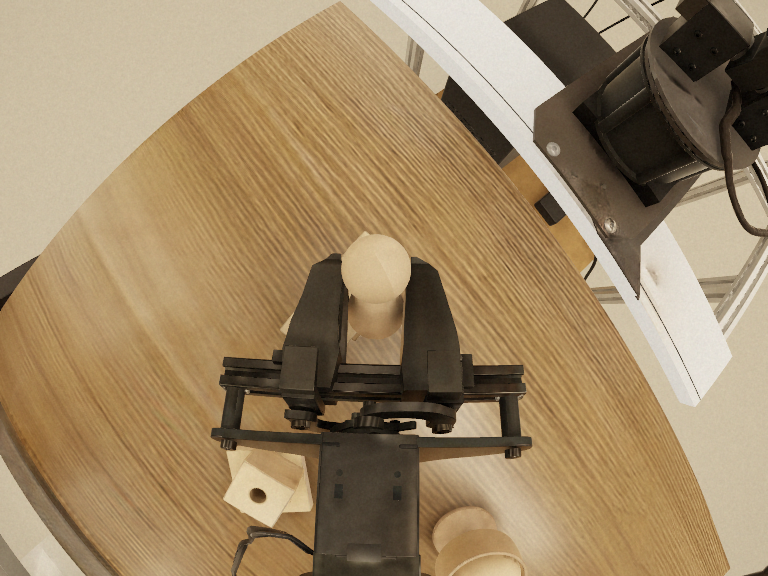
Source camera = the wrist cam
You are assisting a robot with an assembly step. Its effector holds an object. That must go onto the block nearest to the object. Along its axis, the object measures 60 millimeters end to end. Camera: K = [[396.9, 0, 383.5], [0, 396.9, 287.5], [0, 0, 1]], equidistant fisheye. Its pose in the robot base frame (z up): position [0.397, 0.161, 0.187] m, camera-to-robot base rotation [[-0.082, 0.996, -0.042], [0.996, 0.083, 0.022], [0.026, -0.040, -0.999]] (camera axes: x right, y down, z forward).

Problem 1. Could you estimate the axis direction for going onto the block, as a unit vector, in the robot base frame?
[0.00, 0.00, -1.00]

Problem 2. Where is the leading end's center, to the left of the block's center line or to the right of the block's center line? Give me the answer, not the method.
Right

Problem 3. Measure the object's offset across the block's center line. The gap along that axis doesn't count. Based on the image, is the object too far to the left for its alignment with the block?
No

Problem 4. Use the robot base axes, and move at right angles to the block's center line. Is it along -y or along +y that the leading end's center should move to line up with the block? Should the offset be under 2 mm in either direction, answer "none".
-y

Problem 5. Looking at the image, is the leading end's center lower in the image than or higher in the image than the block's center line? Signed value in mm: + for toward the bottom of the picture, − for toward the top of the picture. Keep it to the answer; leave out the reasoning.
5

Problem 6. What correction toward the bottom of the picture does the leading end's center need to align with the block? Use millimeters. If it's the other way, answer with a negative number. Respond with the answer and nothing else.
-5

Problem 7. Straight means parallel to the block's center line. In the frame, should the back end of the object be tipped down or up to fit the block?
down

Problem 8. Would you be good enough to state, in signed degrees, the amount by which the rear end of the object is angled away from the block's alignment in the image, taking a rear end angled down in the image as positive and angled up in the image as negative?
-15.2°

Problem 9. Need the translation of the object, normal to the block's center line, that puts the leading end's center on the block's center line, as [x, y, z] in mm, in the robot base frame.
[-3.4, -14.6, 0.0]
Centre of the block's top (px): [344, 299]
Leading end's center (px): [376, 310]
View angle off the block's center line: 4.3°

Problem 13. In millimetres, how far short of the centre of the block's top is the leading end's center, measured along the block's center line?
Can't tell exactly from nearly end-on: roughly 9 to 28 mm. A look from the side would settle it.
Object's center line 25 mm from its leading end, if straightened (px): [376, 312]
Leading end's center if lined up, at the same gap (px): [341, 299]
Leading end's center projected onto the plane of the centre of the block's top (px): [375, 310]
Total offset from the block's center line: 15 mm
